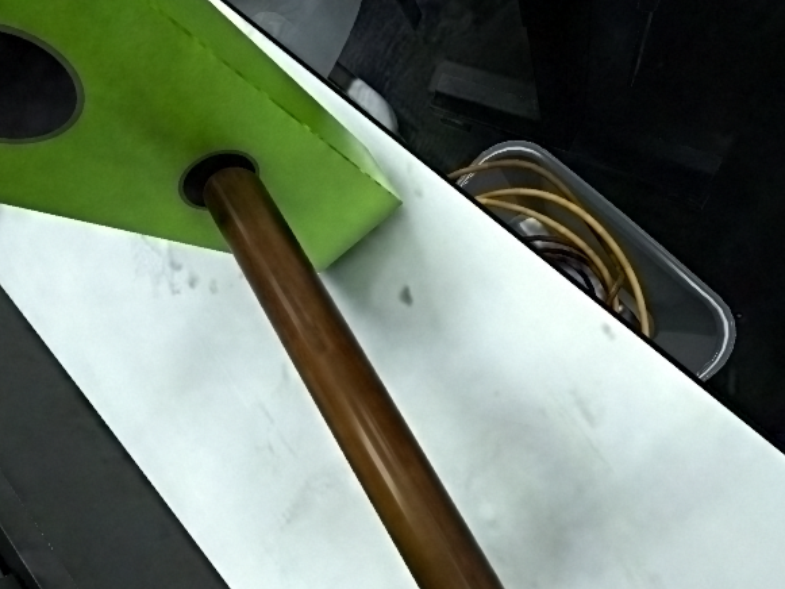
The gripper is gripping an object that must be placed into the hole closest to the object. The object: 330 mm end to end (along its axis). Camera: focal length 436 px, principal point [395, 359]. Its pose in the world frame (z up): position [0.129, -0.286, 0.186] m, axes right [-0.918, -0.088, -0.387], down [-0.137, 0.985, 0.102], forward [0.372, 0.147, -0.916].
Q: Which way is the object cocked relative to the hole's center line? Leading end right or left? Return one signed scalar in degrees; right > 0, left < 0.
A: +1
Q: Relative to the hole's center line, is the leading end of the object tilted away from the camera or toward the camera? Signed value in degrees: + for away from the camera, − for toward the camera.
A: +13
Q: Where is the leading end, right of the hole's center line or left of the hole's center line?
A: Right
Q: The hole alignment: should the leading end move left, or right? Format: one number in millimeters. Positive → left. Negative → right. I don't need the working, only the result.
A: +1.5
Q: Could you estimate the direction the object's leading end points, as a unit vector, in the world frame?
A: [0.70, -0.68, -0.20]
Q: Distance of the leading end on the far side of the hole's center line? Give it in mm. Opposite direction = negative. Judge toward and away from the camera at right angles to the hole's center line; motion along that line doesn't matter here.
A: 0.0
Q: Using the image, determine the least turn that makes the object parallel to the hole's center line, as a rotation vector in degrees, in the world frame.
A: [-9, -8, -6]
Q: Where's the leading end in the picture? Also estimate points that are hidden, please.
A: [231, 188]
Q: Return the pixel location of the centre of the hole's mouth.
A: [220, 182]
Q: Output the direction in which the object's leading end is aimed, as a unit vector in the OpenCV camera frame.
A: [-0.51, -0.79, 0.35]
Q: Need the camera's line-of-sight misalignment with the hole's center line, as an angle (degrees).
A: 54 deg
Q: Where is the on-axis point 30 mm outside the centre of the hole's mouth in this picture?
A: [274, 271]
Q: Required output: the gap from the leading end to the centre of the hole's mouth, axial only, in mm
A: 3.3 mm
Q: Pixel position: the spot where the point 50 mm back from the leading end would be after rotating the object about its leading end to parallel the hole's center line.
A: [324, 342]
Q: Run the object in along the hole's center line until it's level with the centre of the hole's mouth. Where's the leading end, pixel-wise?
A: [226, 179]
